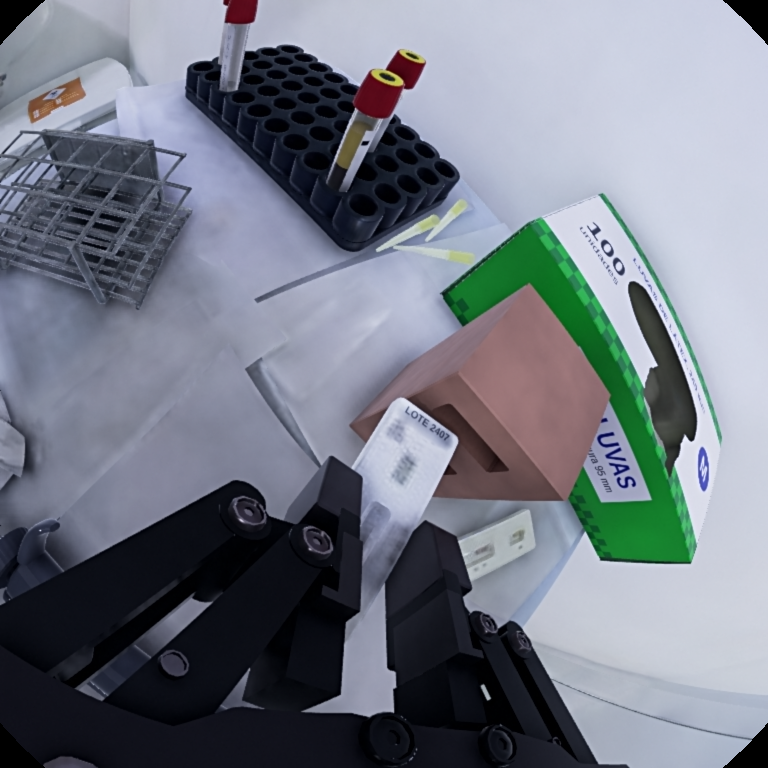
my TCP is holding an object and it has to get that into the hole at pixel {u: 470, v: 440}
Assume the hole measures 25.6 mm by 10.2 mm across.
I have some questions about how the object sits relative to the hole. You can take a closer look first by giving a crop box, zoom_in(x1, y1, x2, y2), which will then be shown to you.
zoom_in(230, 250, 570, 590)
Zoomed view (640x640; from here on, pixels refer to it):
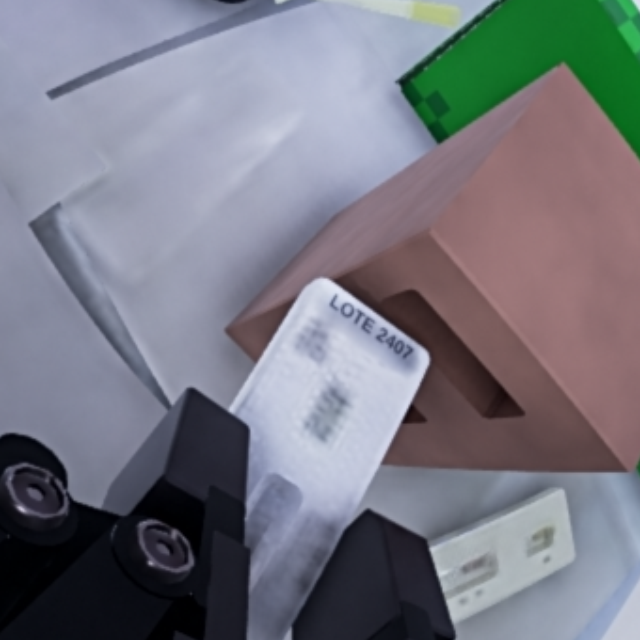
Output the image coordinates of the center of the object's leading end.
x=372, y=317
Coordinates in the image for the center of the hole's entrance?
x=452, y=359
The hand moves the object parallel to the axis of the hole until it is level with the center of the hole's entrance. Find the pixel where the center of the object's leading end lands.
x=386, y=301
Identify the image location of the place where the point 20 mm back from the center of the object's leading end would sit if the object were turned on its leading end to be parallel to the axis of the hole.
x=280, y=425
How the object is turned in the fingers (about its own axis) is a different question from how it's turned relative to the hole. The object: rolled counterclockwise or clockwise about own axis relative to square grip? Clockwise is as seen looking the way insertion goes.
counterclockwise
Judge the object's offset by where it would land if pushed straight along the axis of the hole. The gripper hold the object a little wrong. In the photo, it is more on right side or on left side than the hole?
Left side
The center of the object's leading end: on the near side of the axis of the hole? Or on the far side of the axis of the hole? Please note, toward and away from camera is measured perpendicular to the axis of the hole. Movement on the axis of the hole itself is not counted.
near side
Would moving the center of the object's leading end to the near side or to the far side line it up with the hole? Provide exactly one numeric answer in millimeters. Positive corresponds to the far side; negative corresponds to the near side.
2
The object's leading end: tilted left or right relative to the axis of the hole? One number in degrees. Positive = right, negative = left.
-10
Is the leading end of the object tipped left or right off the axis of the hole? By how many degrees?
10° left
